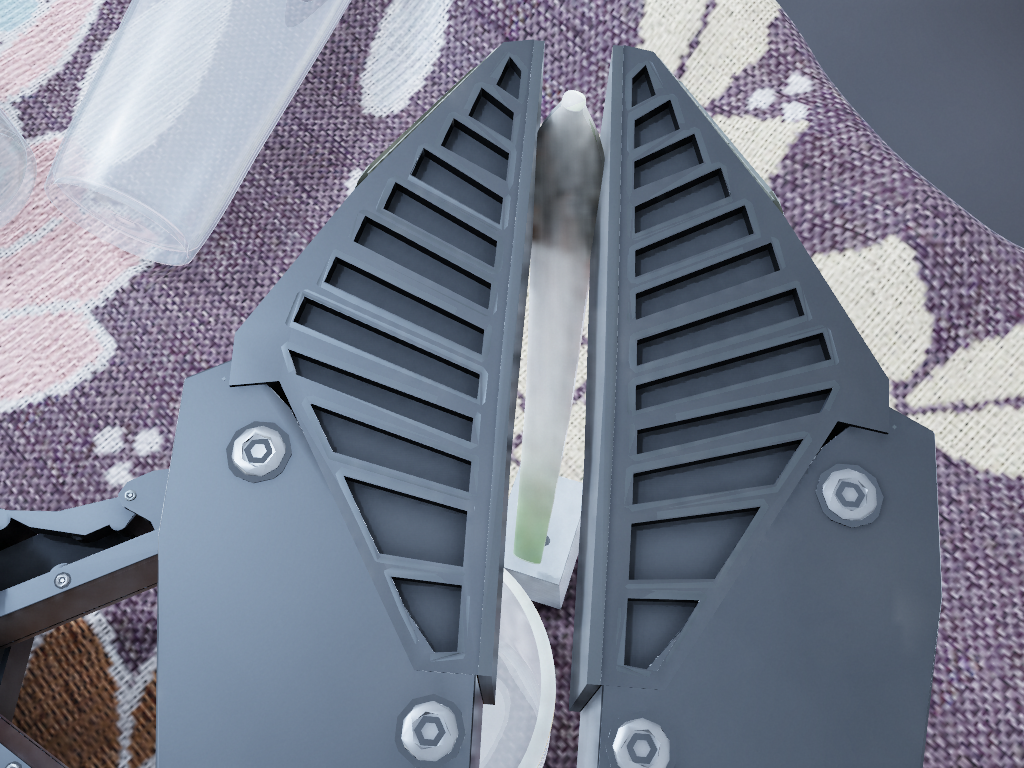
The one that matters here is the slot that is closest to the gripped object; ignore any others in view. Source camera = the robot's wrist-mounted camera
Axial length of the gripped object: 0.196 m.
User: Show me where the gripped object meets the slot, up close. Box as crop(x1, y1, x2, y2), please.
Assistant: crop(460, 510, 580, 630)
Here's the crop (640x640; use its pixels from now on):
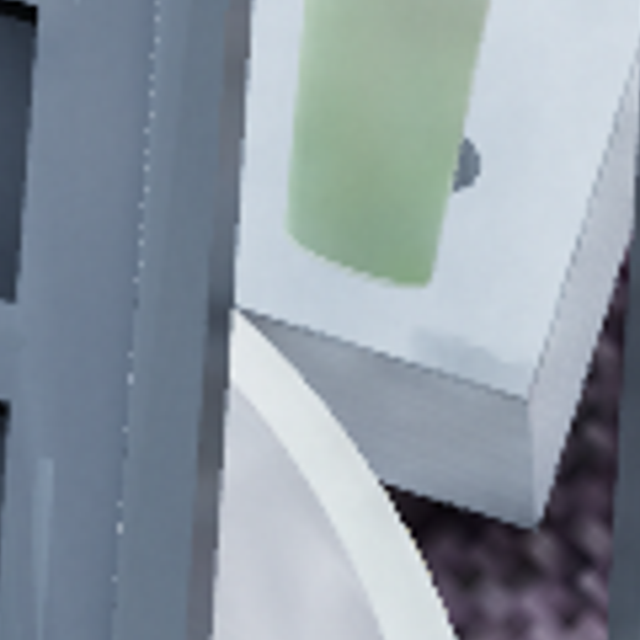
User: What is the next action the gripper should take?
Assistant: Tilt the gripped object's top 3.8° left, pivoting on its leading end. Shift the gripped object 1 mm right and 9 mm up in the image. Then guide it straight in.
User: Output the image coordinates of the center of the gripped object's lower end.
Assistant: [357, 255]
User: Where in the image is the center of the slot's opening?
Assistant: [388, 144]
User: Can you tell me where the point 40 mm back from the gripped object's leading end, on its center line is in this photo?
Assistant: [378, 55]
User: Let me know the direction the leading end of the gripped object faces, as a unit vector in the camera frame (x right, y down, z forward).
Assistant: [-0.01, 0.40, 0.92]
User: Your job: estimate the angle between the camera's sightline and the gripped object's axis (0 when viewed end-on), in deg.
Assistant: 13.4°
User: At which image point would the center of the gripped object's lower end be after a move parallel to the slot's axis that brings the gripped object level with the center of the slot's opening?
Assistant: [366, 307]
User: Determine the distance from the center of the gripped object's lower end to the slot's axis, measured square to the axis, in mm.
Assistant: 9 mm
